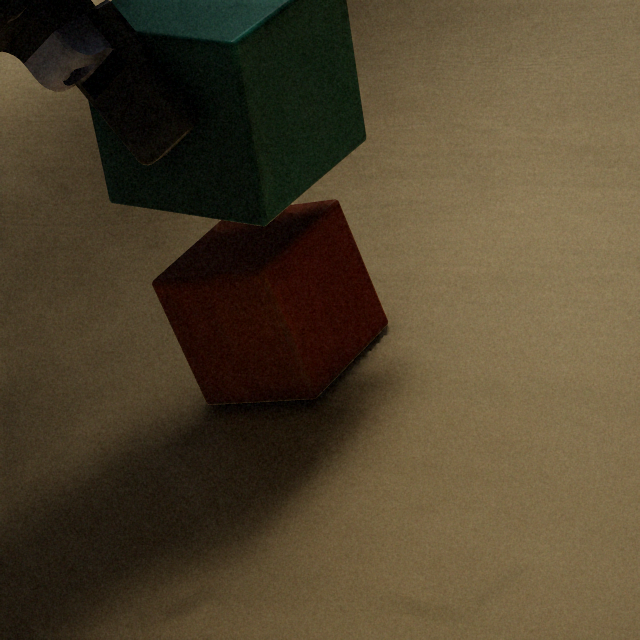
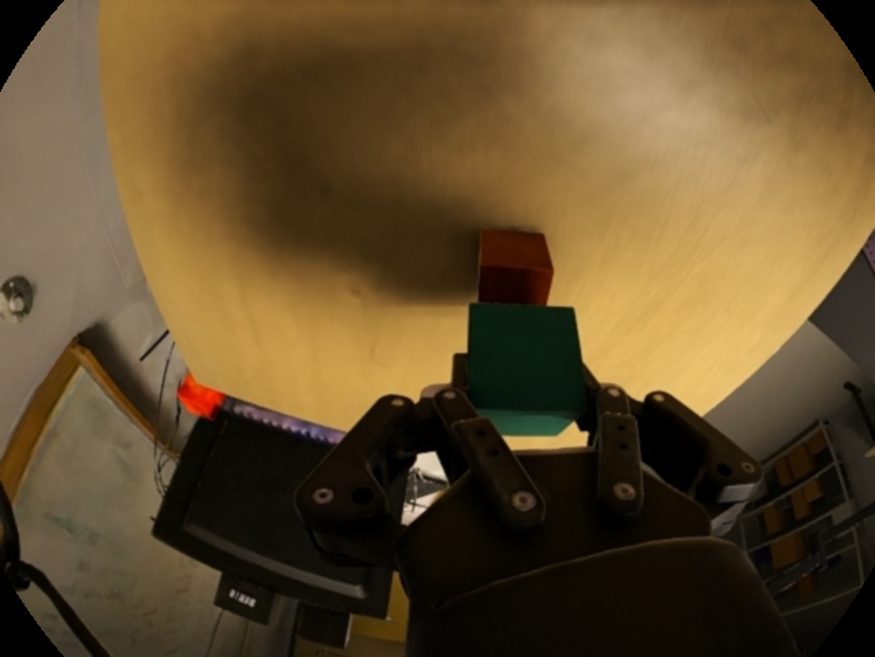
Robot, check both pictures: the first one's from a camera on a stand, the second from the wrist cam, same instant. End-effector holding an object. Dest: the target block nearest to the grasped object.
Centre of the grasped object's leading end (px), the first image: (239, 172)
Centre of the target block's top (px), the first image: (243, 239)
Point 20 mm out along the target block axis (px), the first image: (215, 173)
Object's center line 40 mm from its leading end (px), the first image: (213, 31)
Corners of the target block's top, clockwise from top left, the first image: (147, 282), (229, 210), (340, 196), (260, 271)
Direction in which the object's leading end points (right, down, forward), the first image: [0.15, 0.86, 0.49]
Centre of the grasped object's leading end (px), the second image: (516, 330)
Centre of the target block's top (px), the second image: (513, 296)
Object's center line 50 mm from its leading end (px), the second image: (518, 424)
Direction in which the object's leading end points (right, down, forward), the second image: [0.08, -0.86, 0.50]
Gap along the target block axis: 19 mm
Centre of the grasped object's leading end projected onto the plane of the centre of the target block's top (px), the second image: (514, 306)
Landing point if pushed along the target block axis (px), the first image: (266, 234)

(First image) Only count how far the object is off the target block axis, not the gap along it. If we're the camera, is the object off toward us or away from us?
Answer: toward us

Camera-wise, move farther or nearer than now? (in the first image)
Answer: Farther

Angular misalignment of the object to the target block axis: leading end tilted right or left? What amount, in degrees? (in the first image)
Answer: Left, 12°

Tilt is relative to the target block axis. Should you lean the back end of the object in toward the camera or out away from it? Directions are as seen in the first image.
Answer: away

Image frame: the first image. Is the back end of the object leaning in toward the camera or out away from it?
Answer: toward

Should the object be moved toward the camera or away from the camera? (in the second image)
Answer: toward the camera

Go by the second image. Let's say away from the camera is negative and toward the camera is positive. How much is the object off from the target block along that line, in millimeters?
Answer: -7 mm
